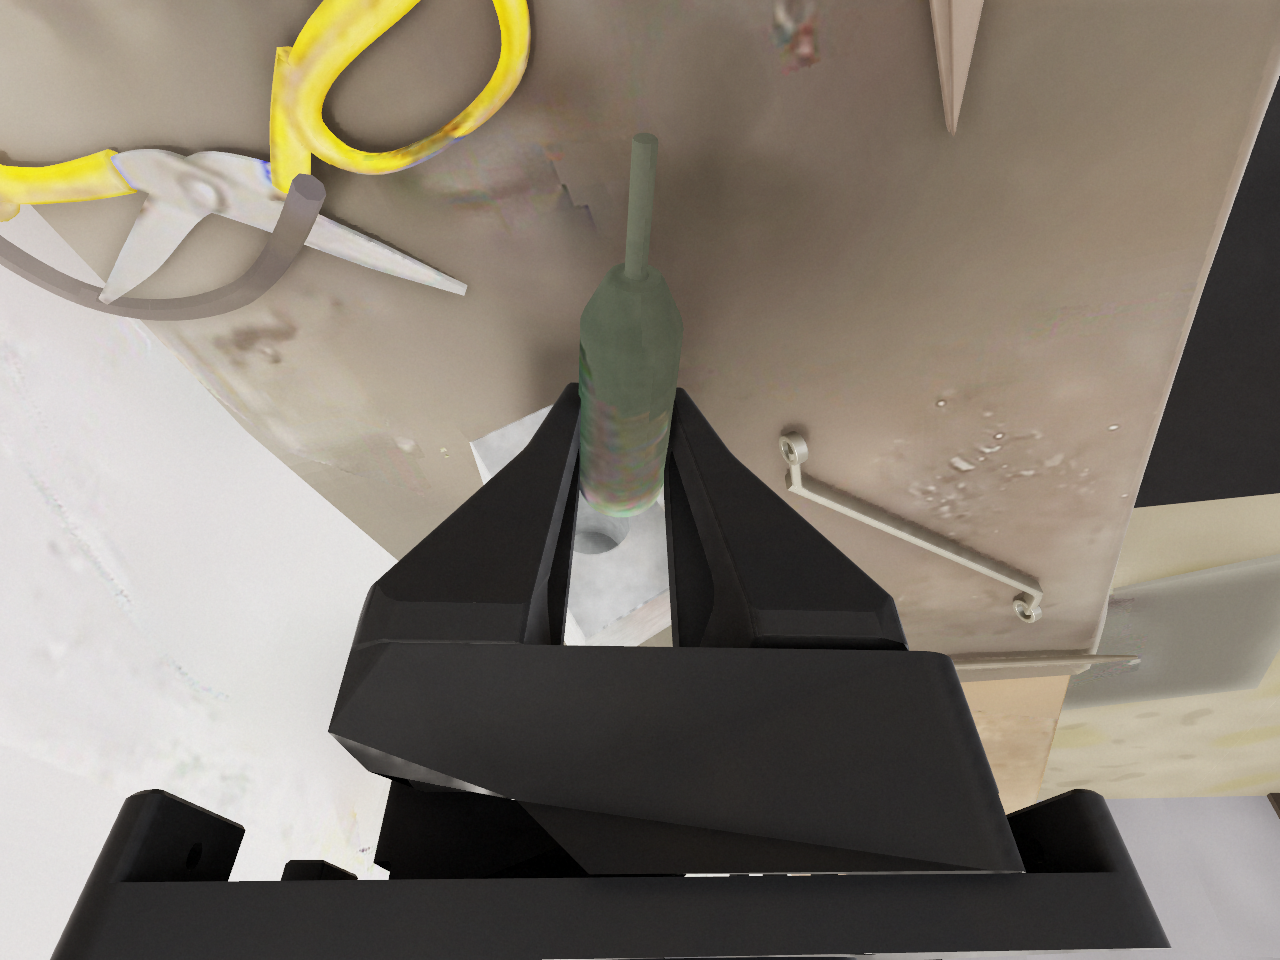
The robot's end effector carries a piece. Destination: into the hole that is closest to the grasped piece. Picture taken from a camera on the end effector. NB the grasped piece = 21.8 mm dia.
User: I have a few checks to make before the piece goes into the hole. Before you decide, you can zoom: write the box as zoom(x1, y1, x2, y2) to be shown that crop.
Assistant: zoom(410, 200, 920, 710)
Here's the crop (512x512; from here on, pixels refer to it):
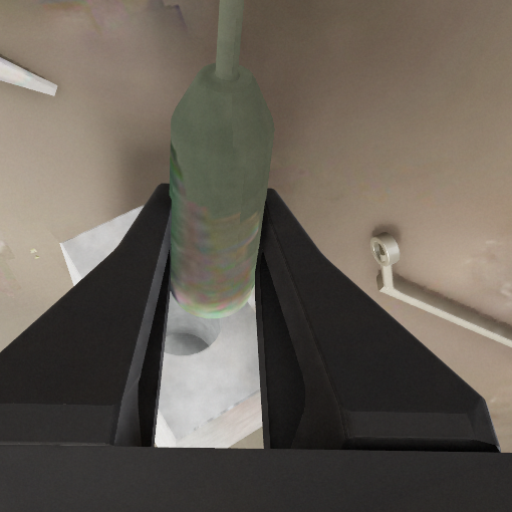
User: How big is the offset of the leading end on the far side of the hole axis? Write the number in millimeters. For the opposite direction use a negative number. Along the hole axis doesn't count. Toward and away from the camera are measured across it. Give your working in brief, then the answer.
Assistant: Leading end at (210, 287), hole at (182, 317)
Gap along the axis ≈ 25.4 mm
Pushed straight in, it lands at (206, 327)
Its miss has a component of 8.6 px closer to the camera
Scale that way ≈ 3.16 px/mm
Offset = 8.6 / 3.16 = 2.7 mm
So: -2.7
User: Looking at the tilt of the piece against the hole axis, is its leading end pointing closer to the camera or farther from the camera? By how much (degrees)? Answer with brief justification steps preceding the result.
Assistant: Leading end at (210, 287)
50 mm back along its center line: (223, 120)
If it were straight, that would be at (224, 162)
The difference has a component of 45.7 px farther from the camera
At about 4.19 px/mm, that's 45.7 / 4.19 = 10.9 mm
Its rear end leans asin(10.9 / 50) = 13° that way, so its leading end points closer to the camera
So: Closer, 13°
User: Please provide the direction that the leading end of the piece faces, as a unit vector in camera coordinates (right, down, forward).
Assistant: [-0.07, 0.65, 0.76]
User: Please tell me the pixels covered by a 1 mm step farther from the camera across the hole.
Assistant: 3.1
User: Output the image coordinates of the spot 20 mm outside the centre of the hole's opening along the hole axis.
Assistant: (182, 286)
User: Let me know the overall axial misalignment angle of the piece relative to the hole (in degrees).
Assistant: 13°
